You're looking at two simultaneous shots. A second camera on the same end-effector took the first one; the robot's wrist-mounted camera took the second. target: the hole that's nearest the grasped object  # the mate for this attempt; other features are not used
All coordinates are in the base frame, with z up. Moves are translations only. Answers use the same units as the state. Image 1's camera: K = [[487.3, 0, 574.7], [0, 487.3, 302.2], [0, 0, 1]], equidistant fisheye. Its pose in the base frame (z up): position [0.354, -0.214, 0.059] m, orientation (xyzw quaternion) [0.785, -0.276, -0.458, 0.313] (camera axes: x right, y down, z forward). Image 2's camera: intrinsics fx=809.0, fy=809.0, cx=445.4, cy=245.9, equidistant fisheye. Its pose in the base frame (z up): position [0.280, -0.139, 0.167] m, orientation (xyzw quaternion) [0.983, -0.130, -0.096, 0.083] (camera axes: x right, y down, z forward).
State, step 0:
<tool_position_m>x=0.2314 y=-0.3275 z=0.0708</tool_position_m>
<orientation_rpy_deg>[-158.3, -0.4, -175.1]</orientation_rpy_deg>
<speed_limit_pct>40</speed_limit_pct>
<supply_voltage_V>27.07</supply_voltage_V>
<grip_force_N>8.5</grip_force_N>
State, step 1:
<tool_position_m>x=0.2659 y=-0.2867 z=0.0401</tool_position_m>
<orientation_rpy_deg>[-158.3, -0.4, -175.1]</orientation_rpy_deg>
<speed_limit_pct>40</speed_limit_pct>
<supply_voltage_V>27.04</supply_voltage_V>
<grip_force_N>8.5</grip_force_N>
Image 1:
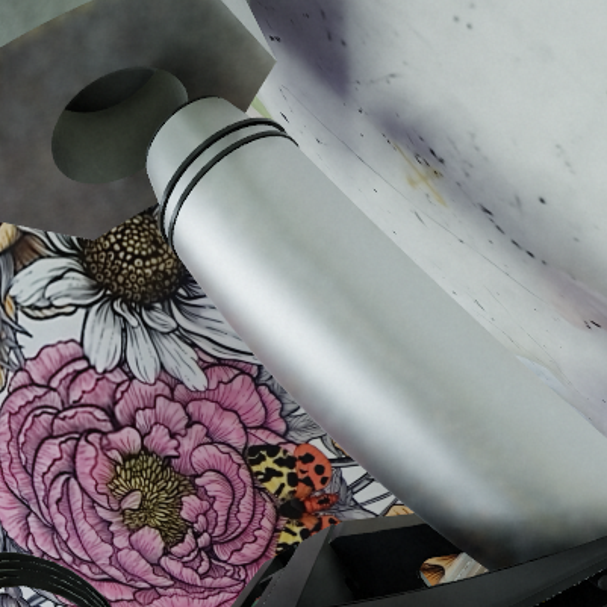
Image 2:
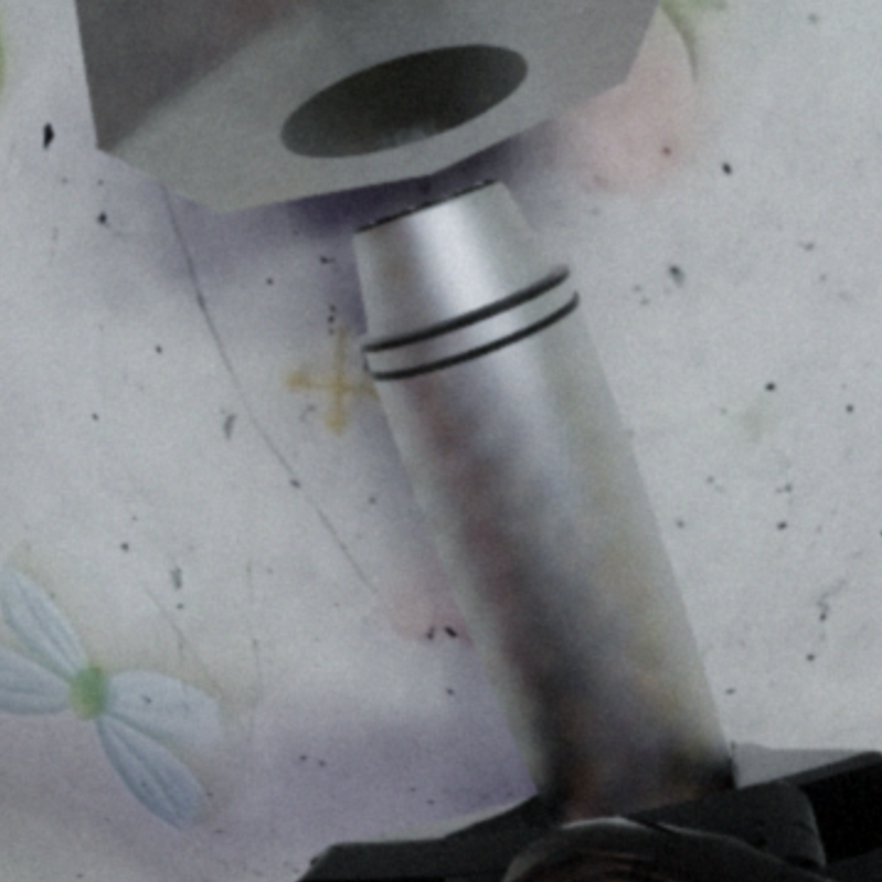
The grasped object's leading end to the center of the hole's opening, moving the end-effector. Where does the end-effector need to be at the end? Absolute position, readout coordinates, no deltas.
x=0.2694 y=-0.2723 z=0.0505
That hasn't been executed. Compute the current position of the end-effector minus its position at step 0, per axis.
x=0.0345 y=0.0408 z=-0.0307
